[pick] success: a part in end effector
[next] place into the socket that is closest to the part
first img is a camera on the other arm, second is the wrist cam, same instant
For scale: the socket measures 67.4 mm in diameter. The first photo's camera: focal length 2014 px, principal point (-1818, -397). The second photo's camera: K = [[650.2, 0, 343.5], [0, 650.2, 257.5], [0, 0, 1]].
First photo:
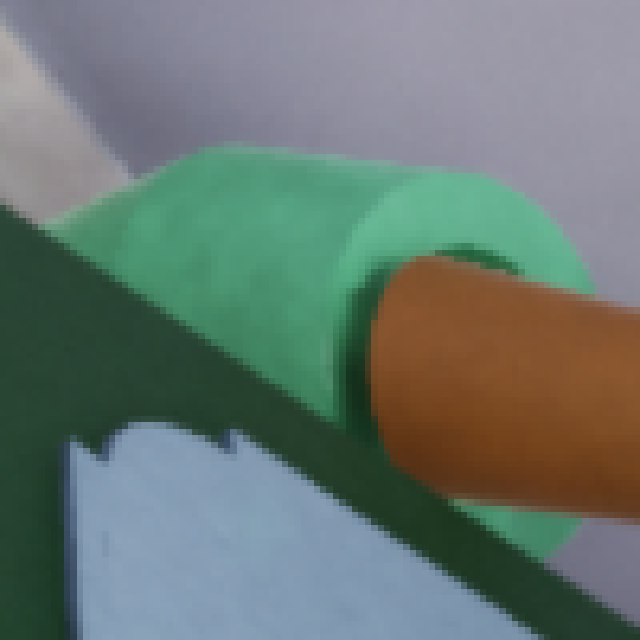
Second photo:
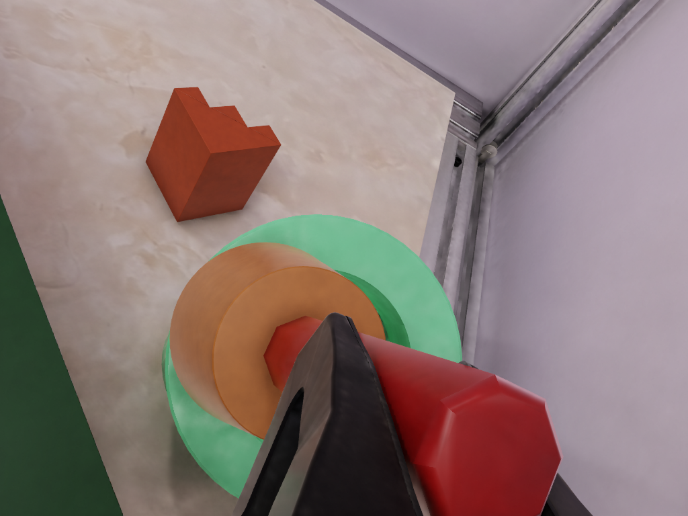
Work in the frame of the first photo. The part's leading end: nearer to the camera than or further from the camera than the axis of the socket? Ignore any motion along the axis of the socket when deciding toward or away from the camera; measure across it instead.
Nearer
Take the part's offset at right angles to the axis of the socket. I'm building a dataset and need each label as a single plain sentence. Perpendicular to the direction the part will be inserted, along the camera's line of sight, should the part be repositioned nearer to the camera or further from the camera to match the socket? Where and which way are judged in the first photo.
It should be repositioned further from the camera.
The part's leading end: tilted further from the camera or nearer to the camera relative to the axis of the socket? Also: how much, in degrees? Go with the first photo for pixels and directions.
Nearer, 7.9°
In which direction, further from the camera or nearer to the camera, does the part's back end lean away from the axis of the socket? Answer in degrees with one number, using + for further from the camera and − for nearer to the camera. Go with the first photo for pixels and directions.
+7.9
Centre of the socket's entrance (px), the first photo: (476, 372)
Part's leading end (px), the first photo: (436, 375)
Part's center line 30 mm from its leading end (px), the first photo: (600, 407)
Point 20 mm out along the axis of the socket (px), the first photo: (575, 392)
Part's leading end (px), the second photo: (265, 335)
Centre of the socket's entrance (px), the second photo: (320, 363)
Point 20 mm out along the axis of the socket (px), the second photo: (330, 368)
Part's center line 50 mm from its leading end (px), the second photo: (301, 355)
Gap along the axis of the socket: 4.6 mm
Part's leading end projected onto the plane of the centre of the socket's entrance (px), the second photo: (264, 334)
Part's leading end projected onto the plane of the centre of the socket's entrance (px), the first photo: (414, 371)
